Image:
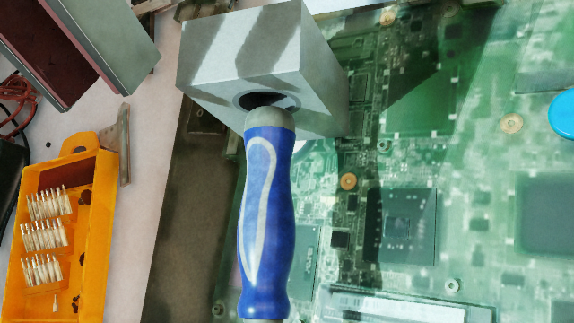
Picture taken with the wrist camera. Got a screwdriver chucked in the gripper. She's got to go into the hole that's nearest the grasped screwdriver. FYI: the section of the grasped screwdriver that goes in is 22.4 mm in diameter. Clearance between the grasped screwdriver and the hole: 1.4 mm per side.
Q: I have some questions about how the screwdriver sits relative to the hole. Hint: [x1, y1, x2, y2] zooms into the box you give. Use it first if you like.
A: [180, 30, 450, 300]
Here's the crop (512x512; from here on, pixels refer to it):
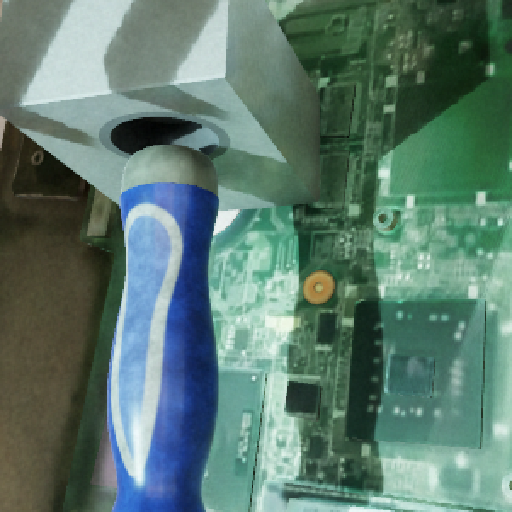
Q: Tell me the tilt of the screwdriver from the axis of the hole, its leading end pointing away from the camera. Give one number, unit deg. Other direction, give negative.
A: 0
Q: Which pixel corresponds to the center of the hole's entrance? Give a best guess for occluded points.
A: (164,140)
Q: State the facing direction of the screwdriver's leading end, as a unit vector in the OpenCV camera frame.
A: [0.02, -0.95, 0.30]
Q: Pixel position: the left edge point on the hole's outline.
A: (109,137)
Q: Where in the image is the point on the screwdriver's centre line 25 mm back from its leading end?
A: (167,253)
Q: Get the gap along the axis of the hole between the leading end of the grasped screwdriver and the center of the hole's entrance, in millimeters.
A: 0.9 mm
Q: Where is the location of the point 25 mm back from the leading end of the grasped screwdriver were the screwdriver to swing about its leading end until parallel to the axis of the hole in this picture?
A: (165,253)
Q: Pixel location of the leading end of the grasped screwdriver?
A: (171,152)
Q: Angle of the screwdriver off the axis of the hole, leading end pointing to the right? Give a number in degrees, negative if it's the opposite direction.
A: -1
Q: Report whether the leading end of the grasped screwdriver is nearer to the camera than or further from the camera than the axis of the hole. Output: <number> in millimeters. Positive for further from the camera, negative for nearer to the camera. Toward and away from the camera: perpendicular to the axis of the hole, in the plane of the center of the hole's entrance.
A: 4.8
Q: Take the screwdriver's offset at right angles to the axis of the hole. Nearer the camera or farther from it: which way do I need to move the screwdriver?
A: Nearer the camera.
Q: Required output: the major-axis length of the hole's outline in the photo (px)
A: 110 px
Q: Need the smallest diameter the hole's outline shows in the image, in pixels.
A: 44 px
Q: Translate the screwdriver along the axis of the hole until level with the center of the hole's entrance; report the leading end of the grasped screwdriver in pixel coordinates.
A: (171,149)
